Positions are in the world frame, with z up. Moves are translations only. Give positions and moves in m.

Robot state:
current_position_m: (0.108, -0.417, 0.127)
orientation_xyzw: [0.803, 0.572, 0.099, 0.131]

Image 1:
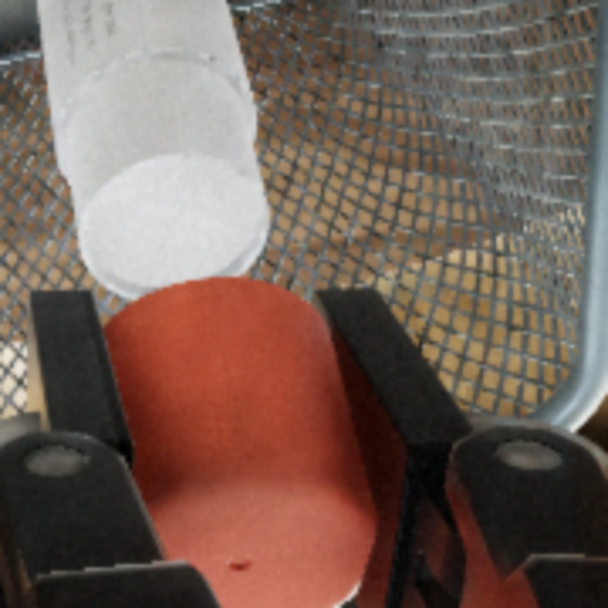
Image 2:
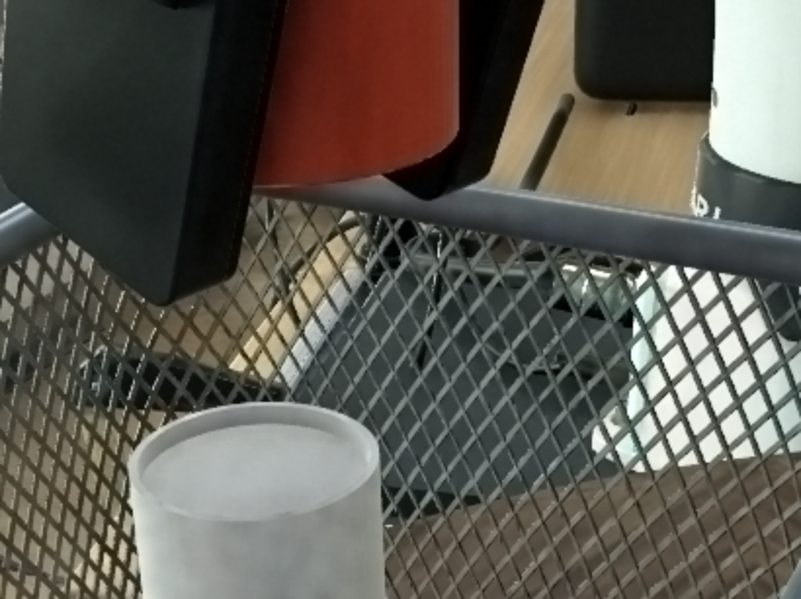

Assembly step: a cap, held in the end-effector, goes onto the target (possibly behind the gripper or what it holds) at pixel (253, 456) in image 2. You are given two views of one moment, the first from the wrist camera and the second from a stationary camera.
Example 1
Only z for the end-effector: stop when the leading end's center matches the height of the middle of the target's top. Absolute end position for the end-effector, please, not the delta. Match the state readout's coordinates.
(0.108, -0.417, 0.096)

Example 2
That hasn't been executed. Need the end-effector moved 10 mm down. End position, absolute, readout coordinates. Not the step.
(0.108, -0.417, 0.117)

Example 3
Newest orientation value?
[0.803, 0.572, 0.099, 0.131]
